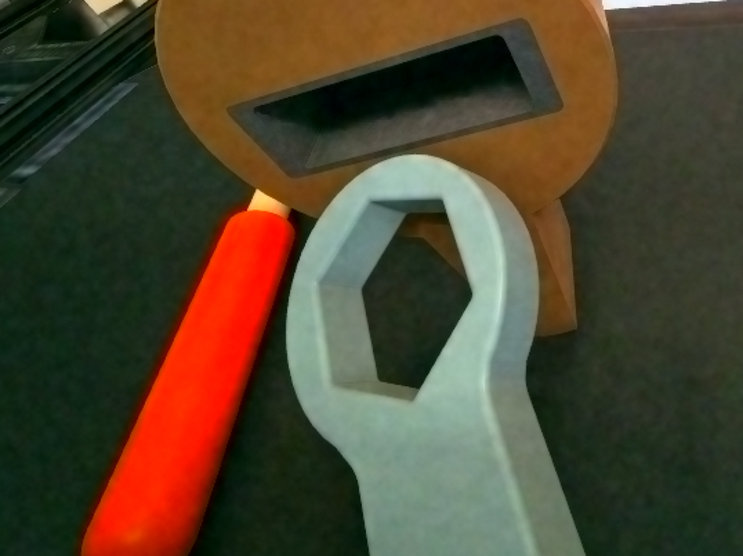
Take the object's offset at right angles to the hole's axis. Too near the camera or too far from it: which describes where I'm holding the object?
Too far from it.

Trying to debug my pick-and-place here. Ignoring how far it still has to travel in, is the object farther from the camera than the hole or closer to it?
Farther

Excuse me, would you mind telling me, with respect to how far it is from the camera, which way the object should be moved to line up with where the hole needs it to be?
Nearer the camera

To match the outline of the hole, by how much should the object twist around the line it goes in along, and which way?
Clockwise, 13°.

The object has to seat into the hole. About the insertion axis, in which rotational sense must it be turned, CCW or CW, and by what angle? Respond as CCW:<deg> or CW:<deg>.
CW:13

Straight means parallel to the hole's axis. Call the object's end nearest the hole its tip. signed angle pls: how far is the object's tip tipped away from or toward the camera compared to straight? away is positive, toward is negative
-2°

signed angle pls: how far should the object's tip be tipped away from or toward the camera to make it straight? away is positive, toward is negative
+2°

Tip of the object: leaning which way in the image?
Left
